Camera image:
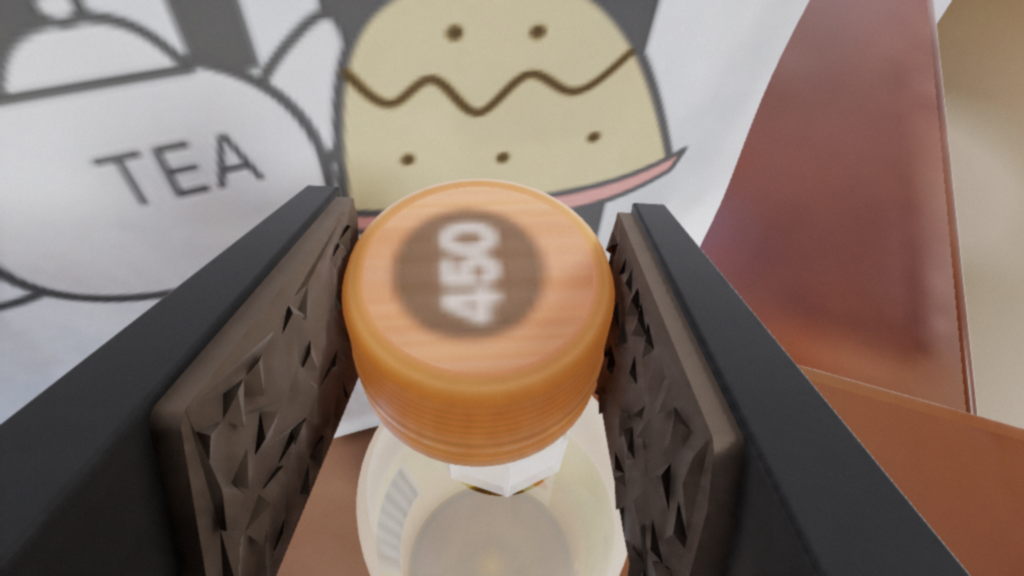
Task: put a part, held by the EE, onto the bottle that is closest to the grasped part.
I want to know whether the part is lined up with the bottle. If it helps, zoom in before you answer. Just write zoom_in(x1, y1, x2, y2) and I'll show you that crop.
zoom_in(280, 96, 760, 576)
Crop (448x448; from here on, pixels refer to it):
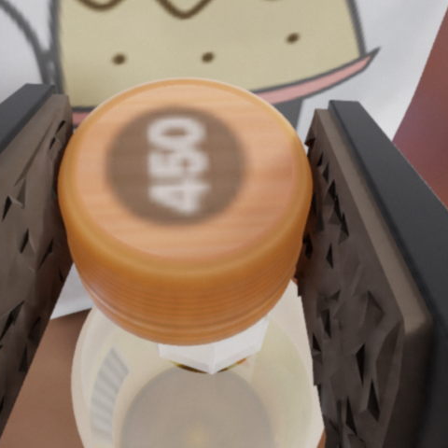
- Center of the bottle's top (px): [209, 273]
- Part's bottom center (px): [186, 239]
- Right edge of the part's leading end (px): [296, 243]
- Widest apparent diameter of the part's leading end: 220 px
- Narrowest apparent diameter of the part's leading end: 193 px
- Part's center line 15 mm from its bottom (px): [186, 180]
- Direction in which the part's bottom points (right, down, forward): [-0.04, 0.57, 0.82]
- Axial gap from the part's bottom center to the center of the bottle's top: 19.9 mm
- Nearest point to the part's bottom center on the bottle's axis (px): [213, 215]
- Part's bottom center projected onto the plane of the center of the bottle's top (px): [186, 295]
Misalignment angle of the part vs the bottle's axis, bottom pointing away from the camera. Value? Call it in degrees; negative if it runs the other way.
-1
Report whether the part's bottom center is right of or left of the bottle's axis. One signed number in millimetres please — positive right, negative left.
-3.7
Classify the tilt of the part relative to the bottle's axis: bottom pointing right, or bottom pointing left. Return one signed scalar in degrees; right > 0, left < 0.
0
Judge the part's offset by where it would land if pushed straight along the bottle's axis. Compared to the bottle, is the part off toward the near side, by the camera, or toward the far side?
Toward the near side, 4.2 mm.
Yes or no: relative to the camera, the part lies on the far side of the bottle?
No
